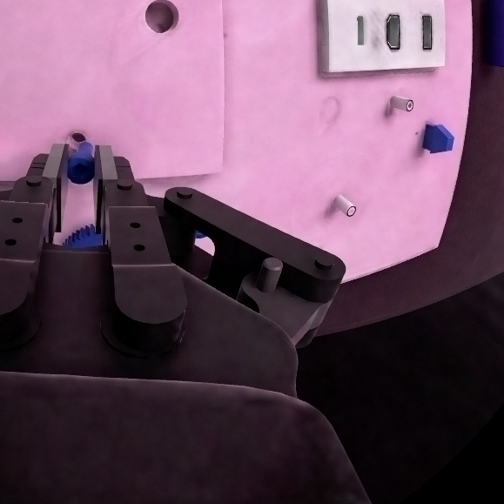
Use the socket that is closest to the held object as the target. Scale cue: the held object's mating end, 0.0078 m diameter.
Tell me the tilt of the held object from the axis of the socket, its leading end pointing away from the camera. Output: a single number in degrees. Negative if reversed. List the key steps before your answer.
Leading end at [85, 149]
20 mm back along its center line: [81, 165]
If it were straight, that would be at [82, 163]
The difference has a component of 2.1 px away from the camera
At about 2.16 px/mm, that's 2.1 / 2.16 = 1.0 mm
Its back end leans asin(1.0 / 20) = 3° that way, so its leading end points toward the camera
Answer: -3
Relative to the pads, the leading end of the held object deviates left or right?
right
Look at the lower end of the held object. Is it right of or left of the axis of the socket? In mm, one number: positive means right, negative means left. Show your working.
Leading end at [85, 149], socket at [77, 141]
Gap along the axis ≈ 5.3 mm
Pushed straight in, it lands at [86, 145]
Its miss has a component of 10.0 px right
Scale that way ≈ 2.02 px/mm
Offset = 10.0 / 2.02 = 5.0 mm
Answer: 5.0
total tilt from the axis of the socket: 3°
